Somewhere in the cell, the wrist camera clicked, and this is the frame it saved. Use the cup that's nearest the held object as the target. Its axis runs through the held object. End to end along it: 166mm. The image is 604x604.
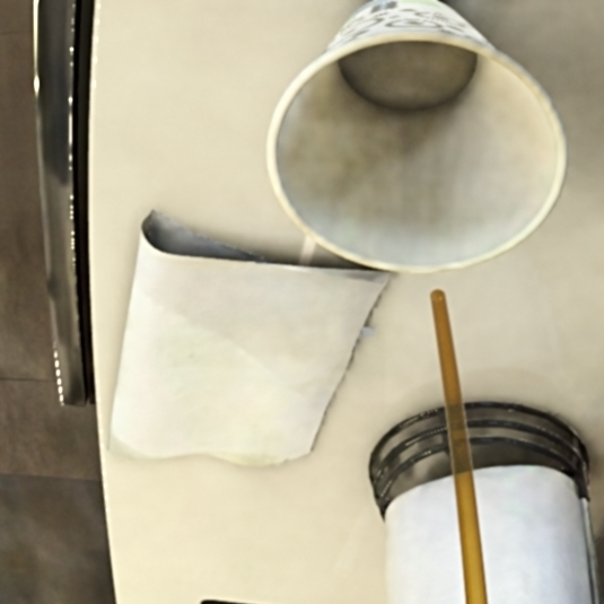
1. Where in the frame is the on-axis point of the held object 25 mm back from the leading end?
[445, 342]
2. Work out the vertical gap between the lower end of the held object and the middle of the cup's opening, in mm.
24
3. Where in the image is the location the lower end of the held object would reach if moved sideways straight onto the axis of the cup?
[423, 203]
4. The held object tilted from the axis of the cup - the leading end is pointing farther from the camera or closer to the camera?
farther
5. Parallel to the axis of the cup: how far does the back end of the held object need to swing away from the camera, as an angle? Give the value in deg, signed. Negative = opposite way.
4
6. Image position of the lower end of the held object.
[437, 294]
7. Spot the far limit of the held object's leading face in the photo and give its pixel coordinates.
[438, 300]
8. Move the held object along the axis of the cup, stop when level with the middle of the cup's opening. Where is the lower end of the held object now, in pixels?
[433, 250]
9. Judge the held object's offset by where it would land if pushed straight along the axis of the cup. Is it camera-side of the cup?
No.
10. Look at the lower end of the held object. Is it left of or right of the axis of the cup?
right
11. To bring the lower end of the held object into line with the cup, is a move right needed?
no
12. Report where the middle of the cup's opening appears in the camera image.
[419, 164]
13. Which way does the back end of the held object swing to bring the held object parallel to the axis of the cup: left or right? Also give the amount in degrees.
2 degrees left
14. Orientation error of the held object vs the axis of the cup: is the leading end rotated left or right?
left
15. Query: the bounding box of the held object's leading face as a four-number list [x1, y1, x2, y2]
[429, 288, 445, 300]
